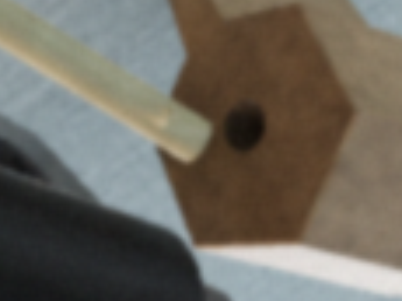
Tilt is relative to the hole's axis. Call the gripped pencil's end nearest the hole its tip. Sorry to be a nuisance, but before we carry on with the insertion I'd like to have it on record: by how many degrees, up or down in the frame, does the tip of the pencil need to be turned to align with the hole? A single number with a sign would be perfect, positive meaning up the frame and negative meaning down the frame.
+16°
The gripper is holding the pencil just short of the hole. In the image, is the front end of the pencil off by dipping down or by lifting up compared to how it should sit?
down
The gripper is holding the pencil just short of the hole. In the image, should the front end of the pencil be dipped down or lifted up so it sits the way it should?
up
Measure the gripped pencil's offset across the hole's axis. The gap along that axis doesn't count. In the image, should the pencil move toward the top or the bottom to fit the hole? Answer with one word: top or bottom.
top
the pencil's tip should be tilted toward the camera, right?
no
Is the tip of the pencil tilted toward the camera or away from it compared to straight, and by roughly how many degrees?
Toward the camera, 21°
